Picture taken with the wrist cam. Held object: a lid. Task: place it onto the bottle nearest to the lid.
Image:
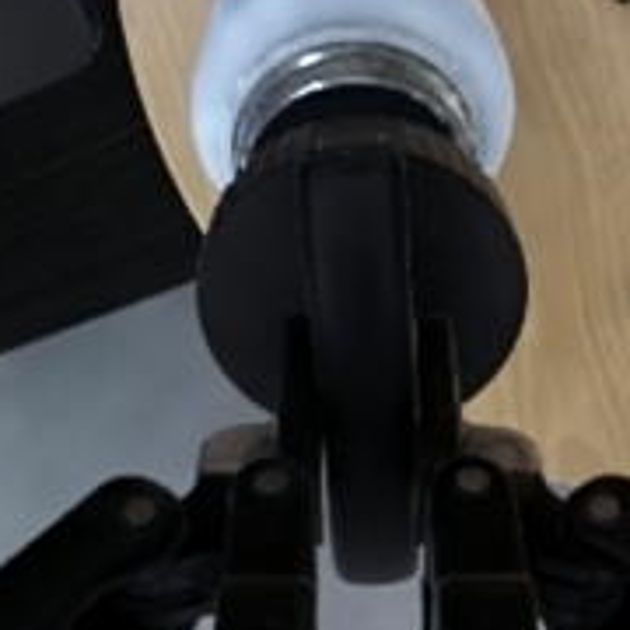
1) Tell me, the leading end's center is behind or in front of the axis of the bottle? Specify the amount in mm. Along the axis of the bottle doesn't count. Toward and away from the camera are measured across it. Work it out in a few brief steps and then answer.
Leading end at (360, 257), bottle at (355, 183)
Gap along the axis ≈ 30.8 mm
Pushed straight on, it lands at (357, 185)
Its miss has a component of 2.7 px away from the viewer
Scale that way ≈ 3.48 px/mm
Offset = 2.7 / 3.48 = 0.8 mm
Answer: behind, 0.8 mm

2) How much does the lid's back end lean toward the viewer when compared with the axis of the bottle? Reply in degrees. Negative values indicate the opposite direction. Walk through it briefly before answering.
Leading end at (360, 257)
50 mm back along its center line: (365, 383)
If it were straight, that would be at (366, 415)
The difference has a component of 30.4 px toward the viewer
At about 4.03 px/mm, that's 30.4 / 4.03 = 7.5 mm
Its back end leans asin(7.5 / 50) = 9° that way, so its leading end points away from the viewer
Answer: 9

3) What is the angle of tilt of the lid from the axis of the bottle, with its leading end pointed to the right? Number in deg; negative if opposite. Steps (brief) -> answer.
Leading end at (360, 257)
50 mm back along its center line: (365, 383)
If it were straight, that would be at (366, 415)
The difference has a component of 0.2 px to the left
At about 5.62 px/mm, that's 0.2 / 5.62 = 0.0 mm
Its back end leans asin(0.0 / 50) = 0° that way
Answer: 0

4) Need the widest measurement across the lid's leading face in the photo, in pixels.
306 px

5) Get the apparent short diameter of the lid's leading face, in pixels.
271 px

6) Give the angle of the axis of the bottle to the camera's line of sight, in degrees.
31°

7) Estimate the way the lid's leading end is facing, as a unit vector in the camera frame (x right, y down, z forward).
[-0.01, -0.30, 0.95]

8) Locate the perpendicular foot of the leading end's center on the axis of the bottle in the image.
(357, 254)
